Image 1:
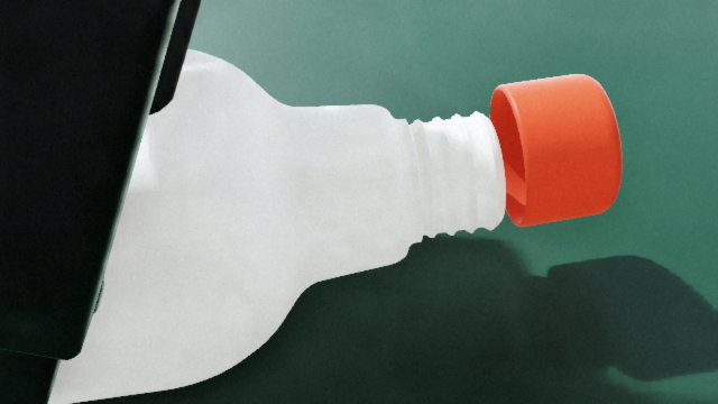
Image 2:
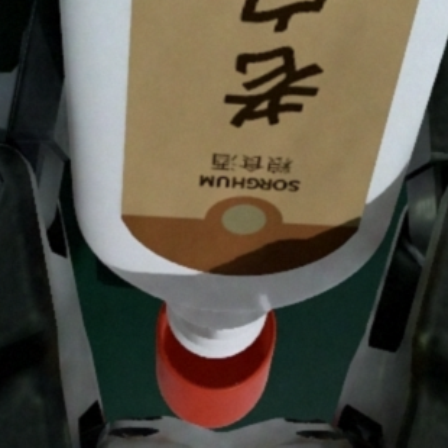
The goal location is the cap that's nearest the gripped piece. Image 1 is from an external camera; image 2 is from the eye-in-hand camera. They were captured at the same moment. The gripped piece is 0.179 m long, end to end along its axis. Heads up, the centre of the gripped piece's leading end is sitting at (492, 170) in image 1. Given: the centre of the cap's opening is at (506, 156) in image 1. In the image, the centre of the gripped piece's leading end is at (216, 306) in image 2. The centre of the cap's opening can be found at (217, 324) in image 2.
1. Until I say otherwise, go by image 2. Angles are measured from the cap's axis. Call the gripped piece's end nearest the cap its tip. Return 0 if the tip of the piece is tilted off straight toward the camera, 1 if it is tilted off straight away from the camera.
1
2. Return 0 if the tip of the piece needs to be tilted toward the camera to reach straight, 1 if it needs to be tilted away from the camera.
0
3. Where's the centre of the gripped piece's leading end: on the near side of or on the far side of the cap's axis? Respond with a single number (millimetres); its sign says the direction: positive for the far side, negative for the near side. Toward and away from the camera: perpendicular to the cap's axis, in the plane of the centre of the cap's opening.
2.4
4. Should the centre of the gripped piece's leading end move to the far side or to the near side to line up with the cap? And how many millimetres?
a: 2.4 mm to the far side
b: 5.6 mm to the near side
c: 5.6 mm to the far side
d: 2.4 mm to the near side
d
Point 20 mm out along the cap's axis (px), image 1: (409, 171)
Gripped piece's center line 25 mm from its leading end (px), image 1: (370, 185)
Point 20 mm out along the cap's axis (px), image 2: (222, 275)
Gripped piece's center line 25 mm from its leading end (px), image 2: (223, 245)
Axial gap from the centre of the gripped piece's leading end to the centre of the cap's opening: 3.2 mm
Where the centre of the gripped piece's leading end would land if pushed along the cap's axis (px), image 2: (216, 314)
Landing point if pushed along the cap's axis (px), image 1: (507, 167)
